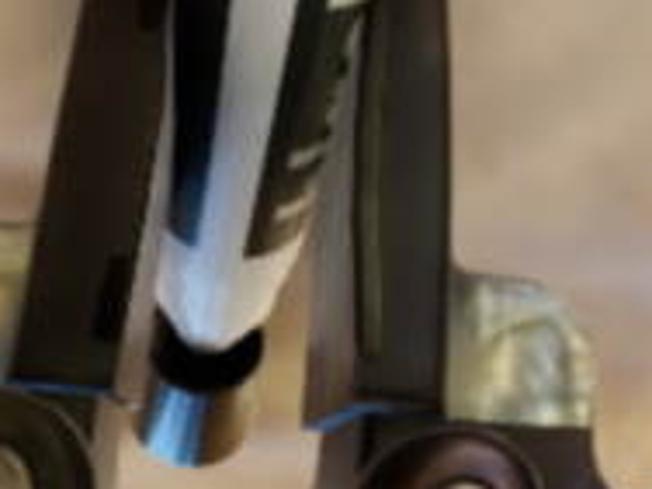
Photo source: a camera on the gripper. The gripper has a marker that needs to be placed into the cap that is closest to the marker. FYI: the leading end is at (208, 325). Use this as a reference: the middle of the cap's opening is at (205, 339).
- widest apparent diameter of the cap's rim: 113 px
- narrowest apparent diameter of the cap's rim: 97 px
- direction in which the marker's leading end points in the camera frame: [-0.07, 0.69, 0.72]
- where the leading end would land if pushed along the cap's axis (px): (207, 327)
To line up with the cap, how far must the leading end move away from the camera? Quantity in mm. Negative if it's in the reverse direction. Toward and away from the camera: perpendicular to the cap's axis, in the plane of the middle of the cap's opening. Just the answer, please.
-2
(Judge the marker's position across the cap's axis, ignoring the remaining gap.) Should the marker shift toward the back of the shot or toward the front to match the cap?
Toward the front
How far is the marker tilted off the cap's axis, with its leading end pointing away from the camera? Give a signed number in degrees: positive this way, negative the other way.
1
